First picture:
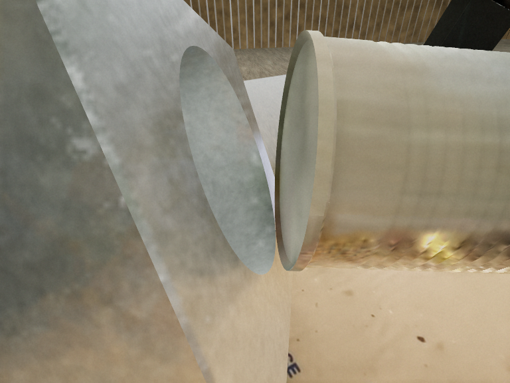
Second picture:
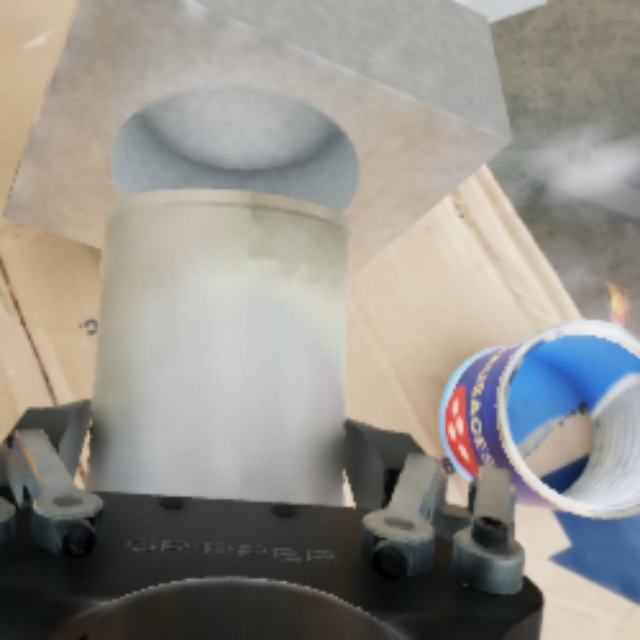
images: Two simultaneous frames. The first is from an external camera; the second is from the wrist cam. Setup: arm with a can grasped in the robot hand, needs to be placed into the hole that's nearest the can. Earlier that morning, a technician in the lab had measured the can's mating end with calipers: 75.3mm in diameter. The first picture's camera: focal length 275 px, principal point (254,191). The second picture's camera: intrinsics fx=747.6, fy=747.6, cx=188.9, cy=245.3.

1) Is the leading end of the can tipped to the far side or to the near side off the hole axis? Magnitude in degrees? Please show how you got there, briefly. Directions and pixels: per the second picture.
If it were straight, the can would be seen about 52° from end-on
It's seen about 77° from end-on
Its back end leans 77 - 52 = 25° to the far side, so its leading end points to the near side
Final answer: 25° to the near side

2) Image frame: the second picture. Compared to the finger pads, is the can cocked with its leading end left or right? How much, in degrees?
1° right

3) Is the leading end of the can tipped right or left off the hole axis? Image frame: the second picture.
left

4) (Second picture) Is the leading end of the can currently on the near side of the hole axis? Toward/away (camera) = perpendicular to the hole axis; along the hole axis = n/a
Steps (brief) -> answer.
The second picture: leading end at (225,222), hole at (232,177)
The first picture: leading end at (287,155), hole at (241,161)
Let g be the gap along the axis, d the offset away from the second picture's camera, and s the offset to the right in the second picture
s ≈ -0.9 mm
In the second picture it looks 14.0 mm out along the axis: 0.75 g + 0.66 d = 14.0
In the first picture it looks 3.2 mm across the axis (down is positive): 0.89 d - 0.45 s = 3.2
Solving: g = 15.9 mm, d = 3.1 mm
Final answer: no
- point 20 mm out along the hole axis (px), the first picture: (296,143)
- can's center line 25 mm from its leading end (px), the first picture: (360,160)
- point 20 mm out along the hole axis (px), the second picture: (228,227)
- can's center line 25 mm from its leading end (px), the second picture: (220,304)
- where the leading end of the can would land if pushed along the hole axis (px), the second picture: (229,183)
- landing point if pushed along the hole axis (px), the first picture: (244,169)
